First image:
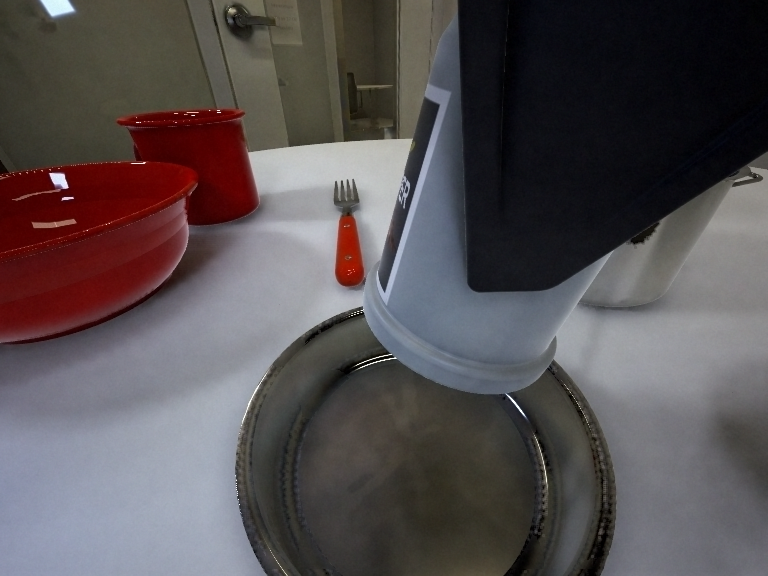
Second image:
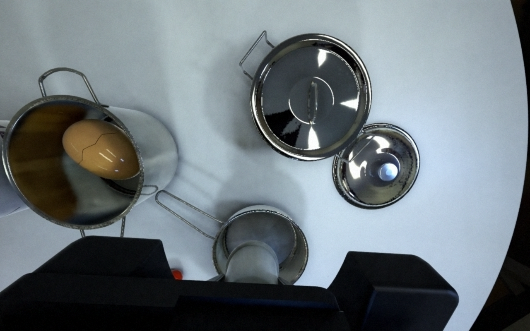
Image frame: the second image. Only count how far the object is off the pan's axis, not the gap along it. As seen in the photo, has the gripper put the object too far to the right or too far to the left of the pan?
It has put it too far to the left.
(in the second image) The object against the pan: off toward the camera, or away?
toward the camera
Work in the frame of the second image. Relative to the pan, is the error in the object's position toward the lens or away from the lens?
Toward the lens
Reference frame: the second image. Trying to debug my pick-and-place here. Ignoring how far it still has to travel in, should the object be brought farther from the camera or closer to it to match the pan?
Farther
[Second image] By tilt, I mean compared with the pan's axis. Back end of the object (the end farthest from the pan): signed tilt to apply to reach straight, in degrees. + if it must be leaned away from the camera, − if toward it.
13°
